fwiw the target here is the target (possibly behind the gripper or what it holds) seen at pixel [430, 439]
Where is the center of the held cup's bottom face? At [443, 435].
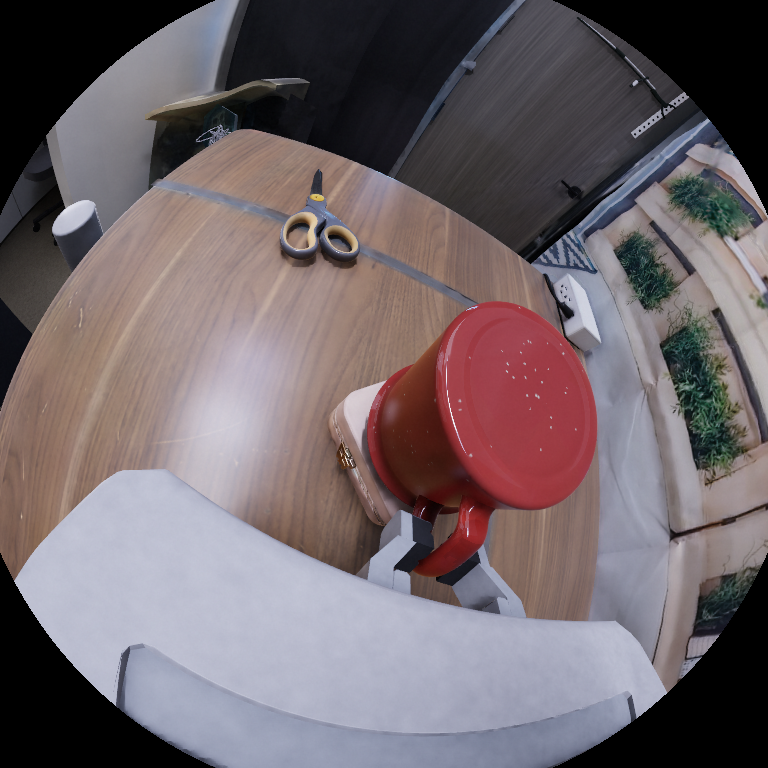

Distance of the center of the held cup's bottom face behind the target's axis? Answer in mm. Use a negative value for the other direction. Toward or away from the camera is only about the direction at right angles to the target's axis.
-9
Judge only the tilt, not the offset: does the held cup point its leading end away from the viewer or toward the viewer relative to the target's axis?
away
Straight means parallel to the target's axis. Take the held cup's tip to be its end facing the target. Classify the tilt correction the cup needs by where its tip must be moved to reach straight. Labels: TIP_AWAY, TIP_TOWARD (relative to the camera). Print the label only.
TIP_TOWARD
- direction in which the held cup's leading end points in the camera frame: [-0.26, 0.33, 0.91]
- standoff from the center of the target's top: 27 mm
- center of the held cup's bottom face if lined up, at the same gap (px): [454, 430]
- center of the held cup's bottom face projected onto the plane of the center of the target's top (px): [420, 443]
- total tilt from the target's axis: 10 degrees
